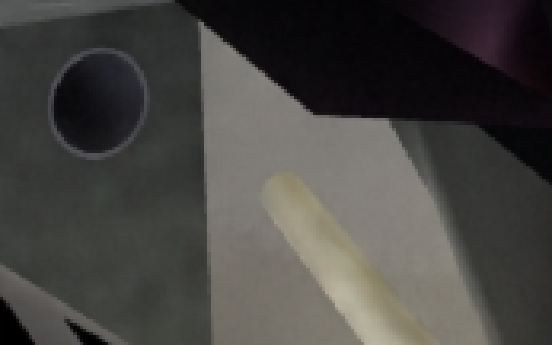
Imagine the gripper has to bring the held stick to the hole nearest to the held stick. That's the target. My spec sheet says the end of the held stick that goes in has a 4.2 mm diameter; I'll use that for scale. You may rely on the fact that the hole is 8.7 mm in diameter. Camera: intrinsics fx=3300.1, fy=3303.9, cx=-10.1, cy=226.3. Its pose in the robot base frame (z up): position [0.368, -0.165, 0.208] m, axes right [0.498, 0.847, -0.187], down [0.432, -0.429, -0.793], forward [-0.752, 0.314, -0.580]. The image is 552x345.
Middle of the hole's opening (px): (98, 103)
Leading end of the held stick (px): (277, 188)
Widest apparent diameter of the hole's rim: 102 px
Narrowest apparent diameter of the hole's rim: 88 px
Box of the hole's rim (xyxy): [52, 52, 143, 153]
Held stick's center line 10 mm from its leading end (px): (329, 253)
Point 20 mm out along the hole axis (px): (213, 147)
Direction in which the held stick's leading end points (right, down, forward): [-0.32, -0.50, 0.80]
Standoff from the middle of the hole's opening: 29.2 mm
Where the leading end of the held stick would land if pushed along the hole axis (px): (104, 120)
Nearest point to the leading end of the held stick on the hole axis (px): (271, 169)
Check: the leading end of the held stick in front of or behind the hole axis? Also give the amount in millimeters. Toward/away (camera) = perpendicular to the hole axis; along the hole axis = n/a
1.2 mm behind
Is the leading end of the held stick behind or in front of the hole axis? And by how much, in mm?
1.2 mm behind
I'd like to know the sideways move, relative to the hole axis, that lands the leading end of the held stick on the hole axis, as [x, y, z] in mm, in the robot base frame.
[-0.4, 0.0, 1.6]
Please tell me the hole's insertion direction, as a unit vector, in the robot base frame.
[-0.96, 0.00, -0.26]
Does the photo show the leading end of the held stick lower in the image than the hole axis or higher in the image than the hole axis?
Lower
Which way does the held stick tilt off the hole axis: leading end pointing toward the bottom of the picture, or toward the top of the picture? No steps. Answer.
Up
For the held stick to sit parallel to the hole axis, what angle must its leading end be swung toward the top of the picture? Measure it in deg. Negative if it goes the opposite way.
-19
